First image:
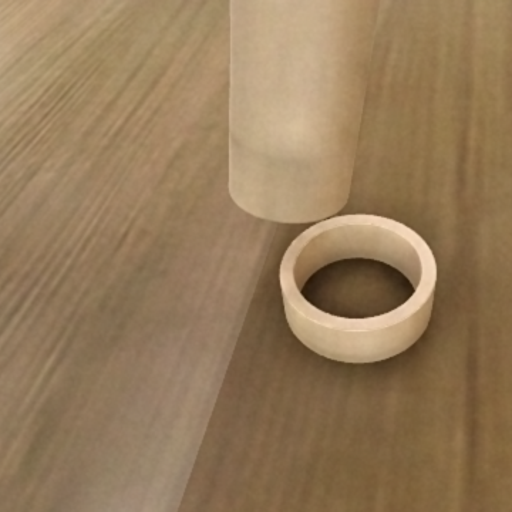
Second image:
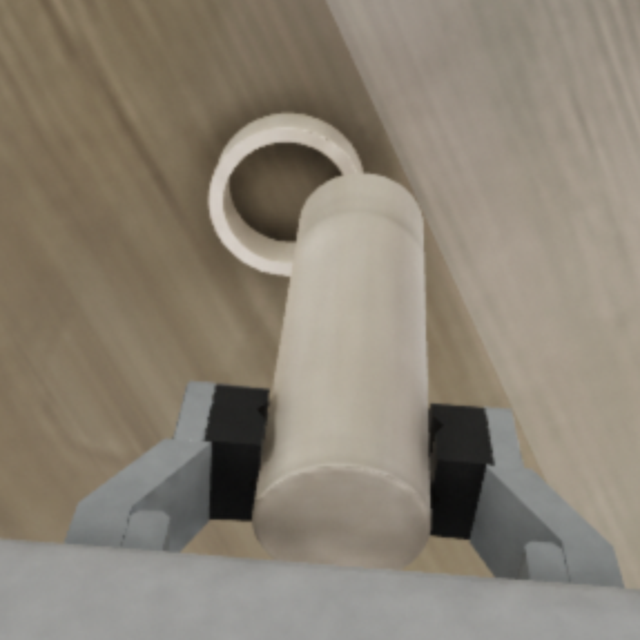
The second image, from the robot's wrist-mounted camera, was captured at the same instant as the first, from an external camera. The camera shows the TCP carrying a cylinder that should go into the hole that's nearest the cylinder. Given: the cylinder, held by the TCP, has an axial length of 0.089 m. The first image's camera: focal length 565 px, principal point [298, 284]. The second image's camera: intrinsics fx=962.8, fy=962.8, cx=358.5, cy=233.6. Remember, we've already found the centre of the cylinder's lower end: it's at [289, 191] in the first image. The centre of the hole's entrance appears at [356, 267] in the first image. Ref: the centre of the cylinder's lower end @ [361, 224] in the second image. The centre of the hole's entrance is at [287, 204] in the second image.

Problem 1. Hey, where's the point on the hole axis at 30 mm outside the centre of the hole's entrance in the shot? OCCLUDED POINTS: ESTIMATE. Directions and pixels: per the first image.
[356, 176]

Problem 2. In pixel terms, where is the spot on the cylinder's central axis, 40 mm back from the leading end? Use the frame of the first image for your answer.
[301, 21]

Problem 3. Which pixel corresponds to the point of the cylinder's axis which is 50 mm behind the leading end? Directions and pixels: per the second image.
[353, 366]

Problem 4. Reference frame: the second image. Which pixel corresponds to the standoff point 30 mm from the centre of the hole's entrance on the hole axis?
[278, 249]

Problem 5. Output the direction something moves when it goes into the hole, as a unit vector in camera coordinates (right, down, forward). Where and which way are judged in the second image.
[0.00, -0.38, 0.93]

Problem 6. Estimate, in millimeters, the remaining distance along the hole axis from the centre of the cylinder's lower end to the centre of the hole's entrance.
18.4 mm

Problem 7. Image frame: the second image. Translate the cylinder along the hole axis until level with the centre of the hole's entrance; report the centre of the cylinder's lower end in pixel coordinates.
[360, 198]

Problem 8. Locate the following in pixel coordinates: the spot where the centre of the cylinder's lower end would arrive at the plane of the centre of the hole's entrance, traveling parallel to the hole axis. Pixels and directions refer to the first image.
[295, 242]

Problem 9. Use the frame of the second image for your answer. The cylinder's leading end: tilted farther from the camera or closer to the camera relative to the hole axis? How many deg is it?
Closer, 12 degrees

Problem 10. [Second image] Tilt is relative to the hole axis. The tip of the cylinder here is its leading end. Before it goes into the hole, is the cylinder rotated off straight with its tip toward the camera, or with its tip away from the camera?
It's rotated with its tip toward the camera.

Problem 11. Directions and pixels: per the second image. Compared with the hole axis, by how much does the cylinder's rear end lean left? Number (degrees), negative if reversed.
1

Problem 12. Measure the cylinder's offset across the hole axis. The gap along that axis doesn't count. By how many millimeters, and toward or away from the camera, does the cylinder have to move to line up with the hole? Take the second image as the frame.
3.5 mm away from the camera.

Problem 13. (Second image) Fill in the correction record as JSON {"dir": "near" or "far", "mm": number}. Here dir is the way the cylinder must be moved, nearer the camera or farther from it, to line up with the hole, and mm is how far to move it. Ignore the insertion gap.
{"dir": "far", "mm": 3.5}
